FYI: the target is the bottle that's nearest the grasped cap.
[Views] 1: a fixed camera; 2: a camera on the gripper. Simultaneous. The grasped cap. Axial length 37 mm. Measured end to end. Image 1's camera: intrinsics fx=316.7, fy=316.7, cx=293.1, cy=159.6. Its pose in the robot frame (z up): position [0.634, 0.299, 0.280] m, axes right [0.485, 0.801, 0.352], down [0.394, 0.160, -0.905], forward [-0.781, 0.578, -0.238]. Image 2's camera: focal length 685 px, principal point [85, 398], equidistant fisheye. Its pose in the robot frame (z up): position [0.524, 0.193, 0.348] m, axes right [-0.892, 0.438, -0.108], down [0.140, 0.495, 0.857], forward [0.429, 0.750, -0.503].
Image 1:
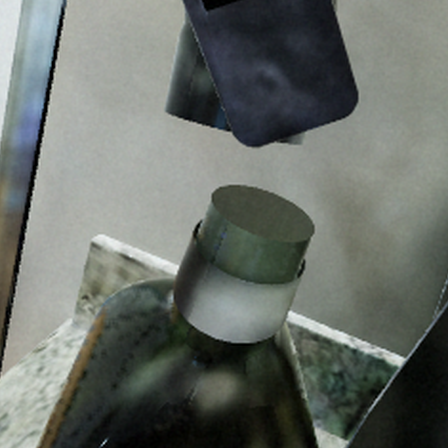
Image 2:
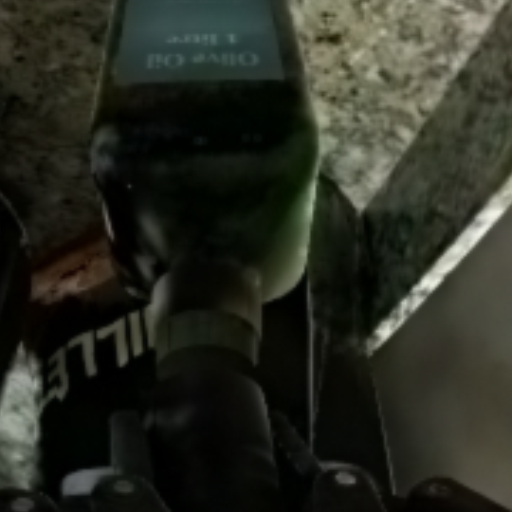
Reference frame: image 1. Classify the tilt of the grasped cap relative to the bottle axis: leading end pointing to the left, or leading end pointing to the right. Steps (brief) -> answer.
Leading end at [236, 127]
10 mm back along its center line: [246, 82]
If it were straight, that would be at [250, 84]
The difference has a component of 4.9 px to the left
At about 4.66 px/mm, that's 4.9 / 4.66 = 1.1 mm
Its rear end leans asin(1.1 / 10) = 6° that way, so its leading end points to the right
So: Right
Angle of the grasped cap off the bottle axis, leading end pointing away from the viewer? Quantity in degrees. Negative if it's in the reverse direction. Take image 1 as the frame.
-7
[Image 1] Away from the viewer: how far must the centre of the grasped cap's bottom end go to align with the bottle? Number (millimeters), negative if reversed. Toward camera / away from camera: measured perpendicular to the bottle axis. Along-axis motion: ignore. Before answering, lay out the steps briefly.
Image 1: leading end at [236, 127], bottle at [264, 210]
Image 2: leading end at [200, 408], bottle at [206, 374]
Let g be the gap along the axis, d the offset away from image 1's camera, and s the offset to the right in image 1
s ≈ -12.9 mm
In image 1 it looks 15.0 mm out along the axis: 0.91 g + 0.4 d + 0.03 s = 15.0
In image 2 it looks -1.2 mm across the axis (right is positive): 0.98 d - 0.2 s = -1.2
Solving: g = 18.6 mm, d = -3.9 mm
So: 3.9
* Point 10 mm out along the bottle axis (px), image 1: [278, 174]
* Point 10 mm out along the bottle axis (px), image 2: [205, 406]
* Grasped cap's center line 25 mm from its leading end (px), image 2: [212, 501]
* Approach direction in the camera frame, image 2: [0.11, -0.86, 0.50]
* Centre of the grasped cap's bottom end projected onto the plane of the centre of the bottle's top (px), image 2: [202, 345]
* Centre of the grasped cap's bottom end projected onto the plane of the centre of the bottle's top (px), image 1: [212, 199]
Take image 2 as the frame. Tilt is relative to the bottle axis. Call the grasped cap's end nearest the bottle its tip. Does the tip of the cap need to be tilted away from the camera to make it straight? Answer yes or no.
no
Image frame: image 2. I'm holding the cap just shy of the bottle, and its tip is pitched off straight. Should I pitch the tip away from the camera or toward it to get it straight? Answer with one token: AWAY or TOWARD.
TOWARD
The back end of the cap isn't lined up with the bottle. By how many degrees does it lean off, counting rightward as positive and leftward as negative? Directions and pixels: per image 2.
+8°
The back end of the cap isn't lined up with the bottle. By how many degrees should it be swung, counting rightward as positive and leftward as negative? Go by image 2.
-8°
